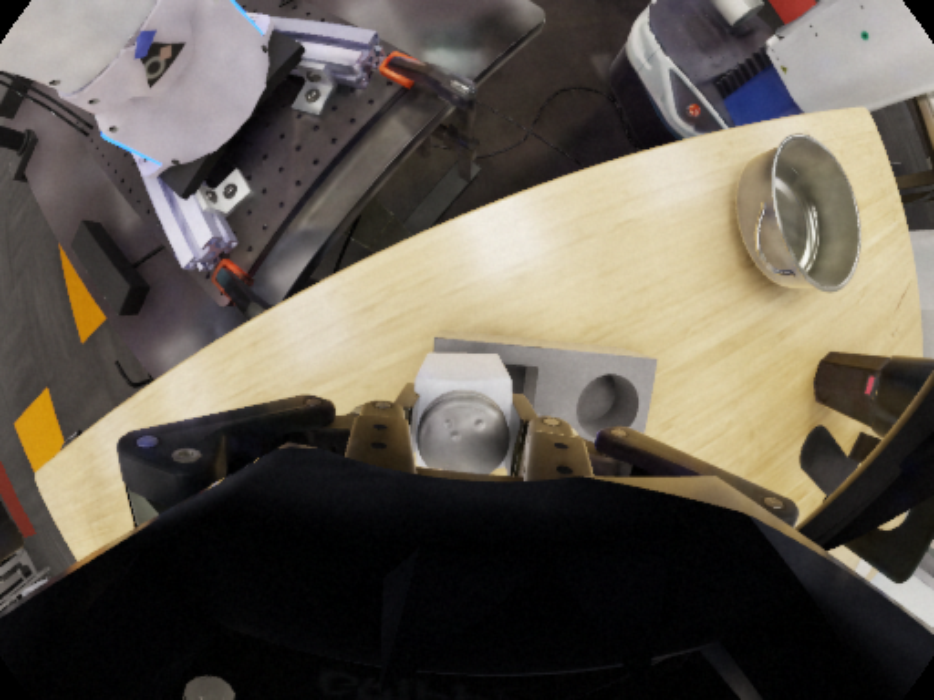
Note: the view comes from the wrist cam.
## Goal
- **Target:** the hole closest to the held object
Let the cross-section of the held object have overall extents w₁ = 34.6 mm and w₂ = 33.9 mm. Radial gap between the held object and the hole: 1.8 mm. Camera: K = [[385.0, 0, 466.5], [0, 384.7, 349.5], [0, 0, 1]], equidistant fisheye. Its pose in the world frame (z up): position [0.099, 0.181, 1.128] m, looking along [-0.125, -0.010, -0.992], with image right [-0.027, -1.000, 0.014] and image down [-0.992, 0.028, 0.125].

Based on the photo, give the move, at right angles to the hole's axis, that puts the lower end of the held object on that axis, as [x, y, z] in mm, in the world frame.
[-9.4, -18.8, 0.0]

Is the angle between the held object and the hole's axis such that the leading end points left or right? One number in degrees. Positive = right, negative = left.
0

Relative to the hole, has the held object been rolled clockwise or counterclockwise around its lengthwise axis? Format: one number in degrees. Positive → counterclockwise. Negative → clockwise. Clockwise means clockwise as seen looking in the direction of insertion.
5

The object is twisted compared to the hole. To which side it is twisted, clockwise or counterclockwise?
Counterclockwise

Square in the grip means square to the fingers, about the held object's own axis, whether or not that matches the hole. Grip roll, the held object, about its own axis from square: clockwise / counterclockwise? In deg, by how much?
6° counterclockwise

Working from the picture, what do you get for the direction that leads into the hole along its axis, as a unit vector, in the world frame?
[0.00, 0.00, -1.00]

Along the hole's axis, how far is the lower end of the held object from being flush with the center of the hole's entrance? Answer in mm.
Hard to tell from this far: about 4 to 25 mm. A closer look would help.
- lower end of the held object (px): (462, 388)

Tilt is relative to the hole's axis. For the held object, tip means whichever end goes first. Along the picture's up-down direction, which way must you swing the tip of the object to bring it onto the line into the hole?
Downward

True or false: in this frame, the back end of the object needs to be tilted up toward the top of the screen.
True
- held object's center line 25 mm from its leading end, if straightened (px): (462, 401)

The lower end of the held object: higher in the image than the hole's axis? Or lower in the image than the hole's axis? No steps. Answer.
higher
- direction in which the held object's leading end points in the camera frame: [-0.01, -0.16, 0.99]
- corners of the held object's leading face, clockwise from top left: (427, 352), (498, 353), (496, 422), (427, 421)
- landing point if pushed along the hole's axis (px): (462, 383)

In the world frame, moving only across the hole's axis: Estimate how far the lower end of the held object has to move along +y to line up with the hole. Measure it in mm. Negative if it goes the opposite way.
-18.8
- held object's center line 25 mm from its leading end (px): (462, 403)
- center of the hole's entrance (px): (498, 399)
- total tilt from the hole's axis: 2°
